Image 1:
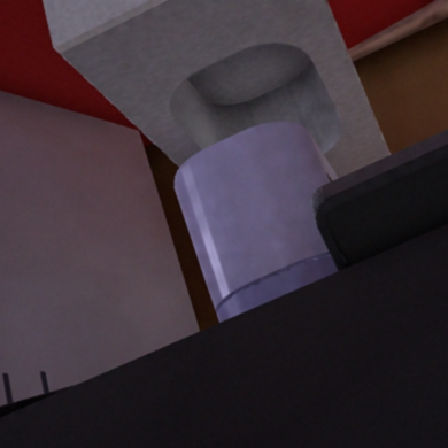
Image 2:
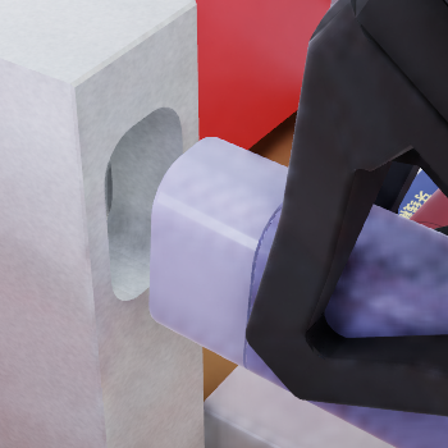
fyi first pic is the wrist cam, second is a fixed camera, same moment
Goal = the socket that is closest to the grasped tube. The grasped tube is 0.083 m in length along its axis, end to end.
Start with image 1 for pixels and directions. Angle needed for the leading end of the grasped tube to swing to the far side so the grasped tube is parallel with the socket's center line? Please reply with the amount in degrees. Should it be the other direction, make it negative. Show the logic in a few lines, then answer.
Leading end at [262, 180]
10 mm back along its center line: [284, 237]
If it were straight, that would be at [281, 236]
The difference has a component of 1.9 px to the far side
At about 2.7 px/mm, that's 1.9 / 2.7 = 0.7 mm
Its back end leans asin(0.7 / 10) = 4° that way, so its leading end points to the near side
Answer: 4

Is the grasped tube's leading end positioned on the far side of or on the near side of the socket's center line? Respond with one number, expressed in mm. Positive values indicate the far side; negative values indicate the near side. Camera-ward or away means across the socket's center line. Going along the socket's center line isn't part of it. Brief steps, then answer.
Image 1: leading end at [262, 180], socket at [264, 121]
Image 2: leading end at [183, 230], socket at [146, 206]
Let g be the gap along the axis, d the offset away from image 1's camera, and s the offset to the right in image 1
s ≈ -3.4 mm
In image 1 it looks 8.6 mm out along the axis: 0.84 g + 0.54 d + 0.01 s = 8.6
In image 2 it looks 1.5 mm across the axis (down is positive): 0.83 d - 0.56 s = 1.5
Solving: g = 10.6 mm, d = -0.5 mm
Answer: -0.5
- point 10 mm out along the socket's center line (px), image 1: [282, 172]
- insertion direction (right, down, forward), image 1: [-0.30, -0.86, 0.41]
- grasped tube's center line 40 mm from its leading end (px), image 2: [388, 328]
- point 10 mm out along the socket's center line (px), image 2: [191, 225]
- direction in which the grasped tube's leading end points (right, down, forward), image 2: [-0.79, -0.40, 0.47]
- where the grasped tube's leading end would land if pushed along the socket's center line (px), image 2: [135, 210]
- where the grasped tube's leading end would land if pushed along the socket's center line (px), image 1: [243, 126]

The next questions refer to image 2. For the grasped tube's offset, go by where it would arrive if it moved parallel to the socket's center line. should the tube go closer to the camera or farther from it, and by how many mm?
farther from the camera, 3.1 mm
